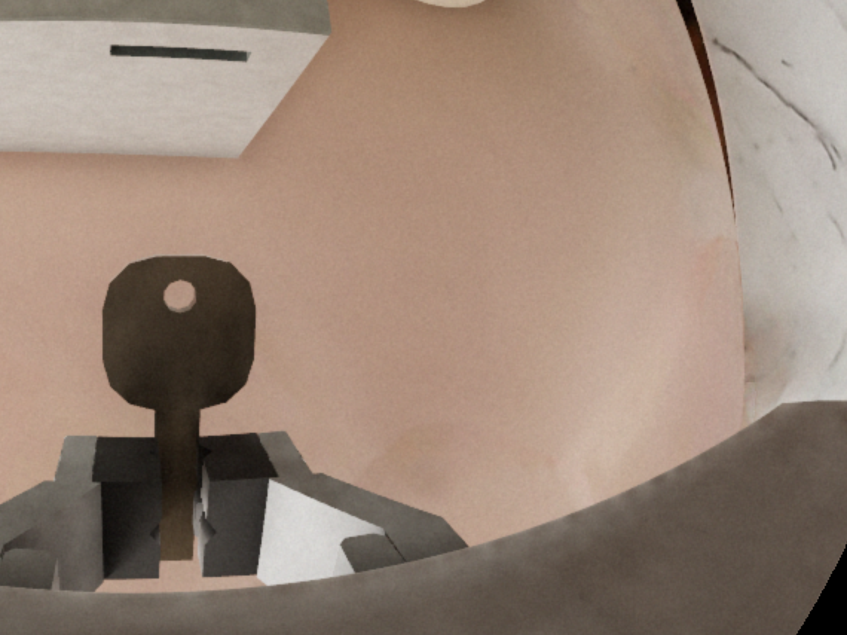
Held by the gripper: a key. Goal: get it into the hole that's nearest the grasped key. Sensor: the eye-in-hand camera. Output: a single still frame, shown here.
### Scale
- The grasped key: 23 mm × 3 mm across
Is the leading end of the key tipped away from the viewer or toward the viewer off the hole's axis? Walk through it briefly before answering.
If it were straight, the key would be seen about 85° from end-on
It's seen about 96° from end-on
Its rear end leans 96 - 85 = 11° away from the viewer, so its leading end points toward the viewer
Final answer: Toward
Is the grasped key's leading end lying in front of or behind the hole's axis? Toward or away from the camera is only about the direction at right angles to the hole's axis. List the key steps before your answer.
Leading end at (179, 255), hole at (180, 52)
Gap along the axis ≈ 34.9 mm
Pushed straight in, it lands at (181, 41)
Its miss has a component of 11.2 px toward the viewer
Scale that way ≈ 2.63 px/mm
Offset = 11.2 / 2.63 = 4.3 mm
Final answer: In front
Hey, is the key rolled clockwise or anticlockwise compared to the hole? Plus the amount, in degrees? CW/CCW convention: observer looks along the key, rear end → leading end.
Anticlockwise, 1 degree
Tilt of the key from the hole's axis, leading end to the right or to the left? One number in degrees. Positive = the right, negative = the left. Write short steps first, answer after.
Leading end at (179, 255)
50 mm back along its center line: (173, 540)
If it were straight, that would be at (167, 568)
The difference has a component of 4.0 px to the right
At about 6.1 px/mm, that's 4.0 / 6.1 = 0.7 mm
Its rear end leans asin(0.7 / 50) = 1° that way, so its leading end points to the left
Final answer: -1
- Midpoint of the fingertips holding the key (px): (174, 469)
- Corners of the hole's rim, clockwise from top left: (109, 44), (252, 51), (247, 62), (110, 55)
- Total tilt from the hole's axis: 11 degrees
